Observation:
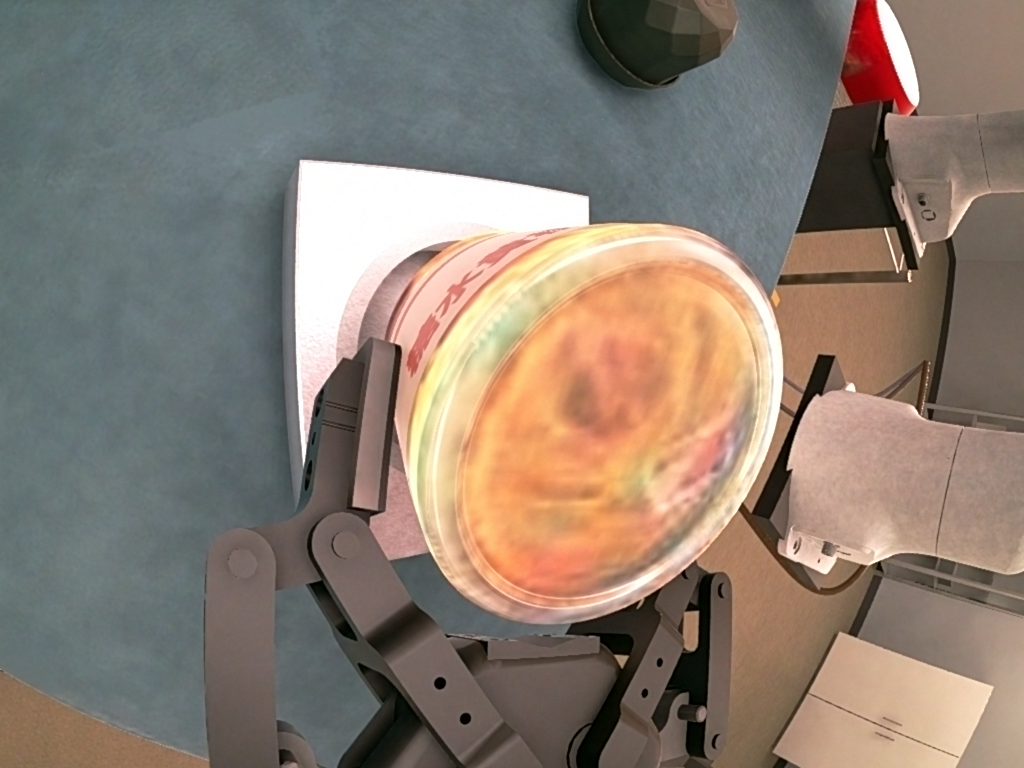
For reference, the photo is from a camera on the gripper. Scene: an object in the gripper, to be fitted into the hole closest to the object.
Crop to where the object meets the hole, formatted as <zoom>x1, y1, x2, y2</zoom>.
<zoom>280, 90, 830, 640</zoom>
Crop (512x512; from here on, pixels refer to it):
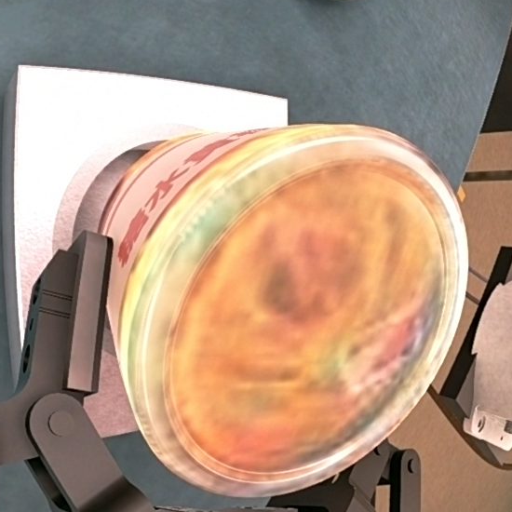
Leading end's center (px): (207, 245)
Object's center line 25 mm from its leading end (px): (243, 271)
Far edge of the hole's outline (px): (259, 254)
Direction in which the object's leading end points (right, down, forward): [-0.41, -0.34, 0.85]
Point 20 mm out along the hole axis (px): (200, 248)
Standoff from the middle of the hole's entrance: 36.8 mm
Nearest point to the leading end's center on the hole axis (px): (226, 251)

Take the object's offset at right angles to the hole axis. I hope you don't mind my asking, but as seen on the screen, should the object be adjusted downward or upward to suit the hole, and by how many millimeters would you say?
Downward, 1.3 mm

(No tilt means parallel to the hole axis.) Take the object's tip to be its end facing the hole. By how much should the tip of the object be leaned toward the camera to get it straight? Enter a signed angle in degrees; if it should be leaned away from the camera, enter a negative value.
5.5°

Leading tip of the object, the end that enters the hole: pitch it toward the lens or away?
Toward the lens

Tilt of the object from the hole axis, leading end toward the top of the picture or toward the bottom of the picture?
Up

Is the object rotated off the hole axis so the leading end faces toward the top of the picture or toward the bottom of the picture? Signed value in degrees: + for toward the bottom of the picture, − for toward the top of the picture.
-14.4

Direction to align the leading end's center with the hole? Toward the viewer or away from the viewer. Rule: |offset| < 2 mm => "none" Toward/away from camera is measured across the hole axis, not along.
Away
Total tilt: 15.4°
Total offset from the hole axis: 7.5 mm
